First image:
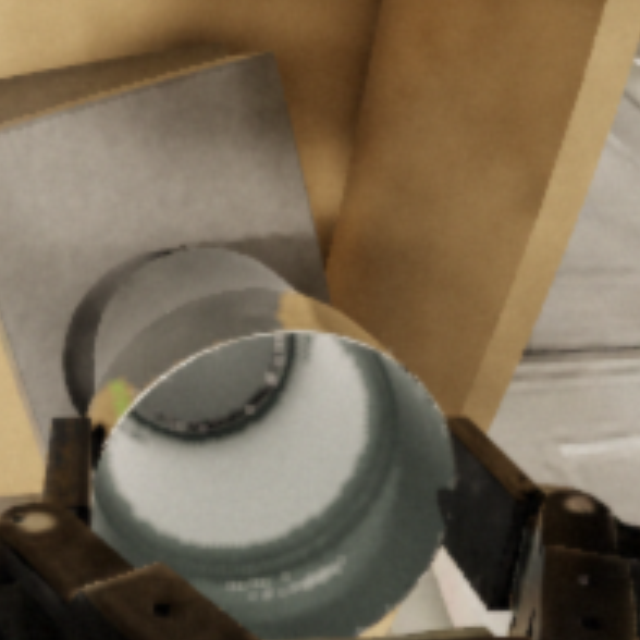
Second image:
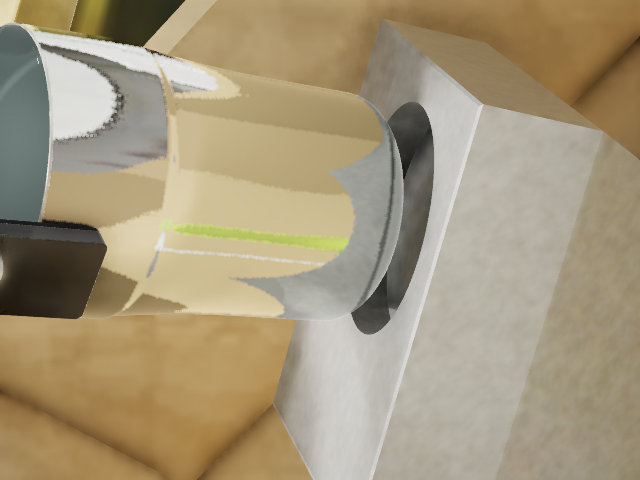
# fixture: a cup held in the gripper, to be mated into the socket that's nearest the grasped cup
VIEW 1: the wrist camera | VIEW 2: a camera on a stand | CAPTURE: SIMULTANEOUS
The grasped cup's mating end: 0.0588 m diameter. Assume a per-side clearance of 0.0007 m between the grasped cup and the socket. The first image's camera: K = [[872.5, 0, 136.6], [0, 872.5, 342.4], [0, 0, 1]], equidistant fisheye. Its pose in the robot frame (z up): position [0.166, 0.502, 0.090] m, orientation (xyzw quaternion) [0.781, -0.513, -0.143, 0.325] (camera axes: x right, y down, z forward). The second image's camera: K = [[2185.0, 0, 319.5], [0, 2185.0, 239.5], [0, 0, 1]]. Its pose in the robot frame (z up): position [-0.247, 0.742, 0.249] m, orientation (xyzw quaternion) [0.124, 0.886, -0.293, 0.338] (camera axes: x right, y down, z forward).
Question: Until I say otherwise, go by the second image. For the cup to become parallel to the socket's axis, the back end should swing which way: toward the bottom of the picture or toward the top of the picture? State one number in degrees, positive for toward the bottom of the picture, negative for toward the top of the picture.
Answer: -4

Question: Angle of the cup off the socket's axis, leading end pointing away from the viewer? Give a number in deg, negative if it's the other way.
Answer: 12

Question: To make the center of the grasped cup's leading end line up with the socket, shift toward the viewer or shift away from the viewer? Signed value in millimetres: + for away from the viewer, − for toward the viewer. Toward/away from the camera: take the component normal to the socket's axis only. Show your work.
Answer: The second image: leading end at [355, 209], socket at [388, 217]
The first image: leading end at [198, 346], socket at [166, 354]
Let g be the gap along the axis, d the offset away from the second image's camera, and s the offset downward in the second image
s ≈ -0.4 mm
In the second image it looks 8.7 mm out along the axis: 0.95 g + 0.31 d = 8.7
In the first image it looks -7.4 mm across the axis (down is positive): -0.94 d - 0.34 s = -7.4
Solving: g = 6.5 mm, d = 8.0 mm
Answer: -8.0

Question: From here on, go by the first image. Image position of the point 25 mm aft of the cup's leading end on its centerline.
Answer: [213, 376]

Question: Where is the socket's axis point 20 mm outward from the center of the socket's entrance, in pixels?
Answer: [191, 374]

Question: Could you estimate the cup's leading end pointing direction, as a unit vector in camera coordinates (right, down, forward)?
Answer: [-0.08, -0.30, 0.95]

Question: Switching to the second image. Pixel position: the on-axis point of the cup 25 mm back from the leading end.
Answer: [269, 199]

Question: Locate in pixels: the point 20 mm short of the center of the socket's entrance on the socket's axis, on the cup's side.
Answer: [314, 202]

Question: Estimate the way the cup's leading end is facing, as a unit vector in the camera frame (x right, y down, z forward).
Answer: [0.87, 0.10, 0.48]

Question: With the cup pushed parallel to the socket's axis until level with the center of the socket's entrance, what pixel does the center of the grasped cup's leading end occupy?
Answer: [379, 214]

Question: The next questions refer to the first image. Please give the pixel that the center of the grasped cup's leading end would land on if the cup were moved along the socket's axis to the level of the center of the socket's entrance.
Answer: [190, 340]

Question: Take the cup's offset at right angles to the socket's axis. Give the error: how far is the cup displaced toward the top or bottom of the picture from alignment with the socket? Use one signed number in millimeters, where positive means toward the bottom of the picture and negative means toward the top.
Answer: -3.6 mm

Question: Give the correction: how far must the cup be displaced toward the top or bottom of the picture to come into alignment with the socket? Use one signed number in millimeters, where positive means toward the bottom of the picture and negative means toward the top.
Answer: +3.6 mm
